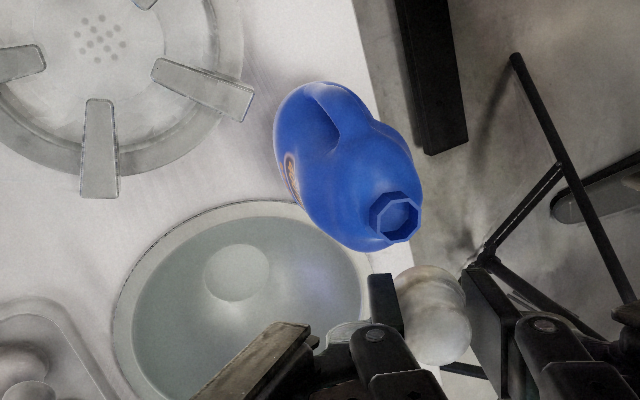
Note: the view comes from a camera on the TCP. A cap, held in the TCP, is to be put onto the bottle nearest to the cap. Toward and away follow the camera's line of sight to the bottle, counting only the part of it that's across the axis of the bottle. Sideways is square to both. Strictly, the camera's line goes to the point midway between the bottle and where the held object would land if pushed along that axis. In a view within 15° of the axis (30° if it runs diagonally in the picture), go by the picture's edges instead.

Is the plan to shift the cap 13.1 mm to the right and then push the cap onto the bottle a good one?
No. Tilt the cap's tail end 8° to the right and 18° away from the viewer, pivoting on its leading end. Then make that move, and push it straight on.
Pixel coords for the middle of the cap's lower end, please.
(423, 300)
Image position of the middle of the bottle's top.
(399, 221)
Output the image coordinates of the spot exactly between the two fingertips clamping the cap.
(426, 299)
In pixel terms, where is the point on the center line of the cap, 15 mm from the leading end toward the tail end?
(432, 322)
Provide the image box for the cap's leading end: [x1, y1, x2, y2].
[385, 264, 462, 334]
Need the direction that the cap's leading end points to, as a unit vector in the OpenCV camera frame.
[0.02, -0.25, 0.97]
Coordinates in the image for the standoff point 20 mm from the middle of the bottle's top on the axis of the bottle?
(423, 244)
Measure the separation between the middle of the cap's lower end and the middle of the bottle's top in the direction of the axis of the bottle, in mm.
39.6
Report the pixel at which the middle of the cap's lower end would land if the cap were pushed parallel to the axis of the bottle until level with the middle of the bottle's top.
(375, 245)
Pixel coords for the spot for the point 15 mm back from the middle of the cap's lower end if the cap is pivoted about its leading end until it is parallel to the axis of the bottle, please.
(447, 326)
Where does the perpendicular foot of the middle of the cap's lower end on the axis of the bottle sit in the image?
(452, 271)
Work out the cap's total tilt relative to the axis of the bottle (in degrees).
20
